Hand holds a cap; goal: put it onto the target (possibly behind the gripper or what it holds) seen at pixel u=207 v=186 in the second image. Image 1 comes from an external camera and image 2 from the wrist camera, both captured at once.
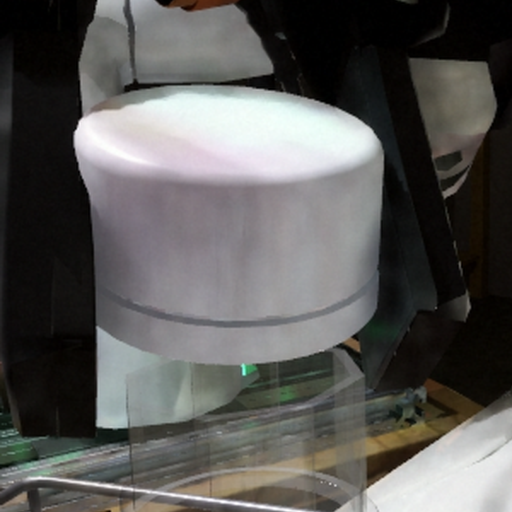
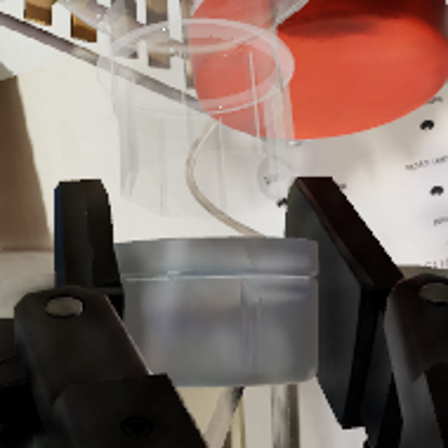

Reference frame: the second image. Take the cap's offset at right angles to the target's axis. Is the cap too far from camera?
No

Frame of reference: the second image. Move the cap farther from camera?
Yes

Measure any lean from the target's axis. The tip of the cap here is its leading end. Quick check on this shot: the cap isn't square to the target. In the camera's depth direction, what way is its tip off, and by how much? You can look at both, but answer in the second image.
Toward the camera, 16°

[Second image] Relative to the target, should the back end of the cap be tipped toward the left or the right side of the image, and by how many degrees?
Toward the right side, 2 degrees

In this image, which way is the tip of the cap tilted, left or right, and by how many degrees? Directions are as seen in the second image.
Right, 2 degrees
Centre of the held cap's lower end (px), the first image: (235, 289)
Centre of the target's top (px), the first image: (245, 375)
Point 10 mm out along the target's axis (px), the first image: (241, 289)
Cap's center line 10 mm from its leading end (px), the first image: (236, 209)
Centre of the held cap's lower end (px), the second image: (209, 245)
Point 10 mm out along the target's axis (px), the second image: (211, 250)
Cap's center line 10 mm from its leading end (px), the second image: (210, 315)
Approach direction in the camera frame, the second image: [0.03, -0.93, 0.37]
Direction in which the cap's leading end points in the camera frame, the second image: [0.00, -0.99, 0.11]
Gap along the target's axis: 9.7 mm
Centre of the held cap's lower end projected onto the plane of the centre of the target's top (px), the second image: (205, 182)
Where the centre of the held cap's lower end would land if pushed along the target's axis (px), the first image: (238, 371)

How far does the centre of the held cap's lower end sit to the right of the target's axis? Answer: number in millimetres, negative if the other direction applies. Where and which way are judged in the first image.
-0.7

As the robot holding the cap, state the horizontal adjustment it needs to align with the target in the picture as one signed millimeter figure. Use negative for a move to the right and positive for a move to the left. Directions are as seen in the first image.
-0.7 mm
